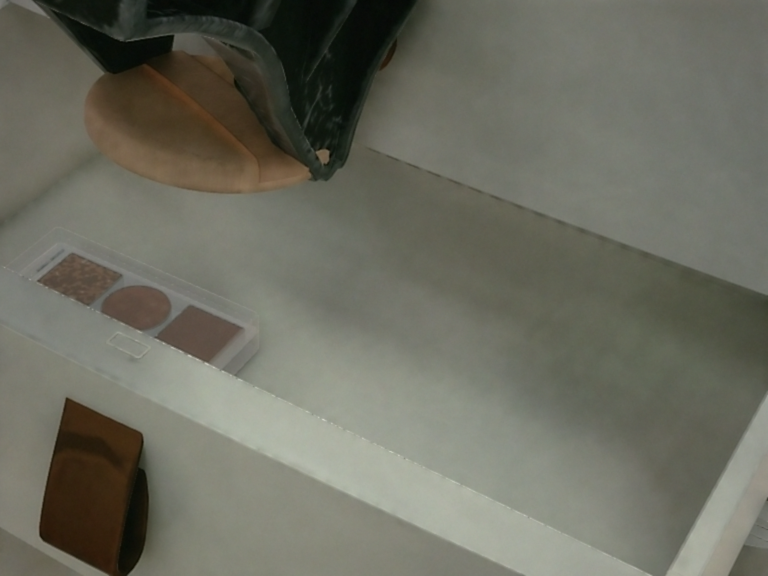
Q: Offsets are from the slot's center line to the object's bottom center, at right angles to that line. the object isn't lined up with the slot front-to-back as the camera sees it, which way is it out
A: back, away from the camera

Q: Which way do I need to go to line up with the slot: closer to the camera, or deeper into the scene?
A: Closer to the camera.

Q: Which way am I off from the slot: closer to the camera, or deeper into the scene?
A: Deeper into the scene.

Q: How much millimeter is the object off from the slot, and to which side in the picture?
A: 11.5 mm to the left

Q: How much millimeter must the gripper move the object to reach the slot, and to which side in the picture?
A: 11.5 mm to the right

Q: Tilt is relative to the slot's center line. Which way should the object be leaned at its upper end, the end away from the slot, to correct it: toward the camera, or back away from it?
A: Toward the camera

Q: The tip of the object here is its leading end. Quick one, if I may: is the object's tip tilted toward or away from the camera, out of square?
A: Toward

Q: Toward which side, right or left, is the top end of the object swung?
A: right
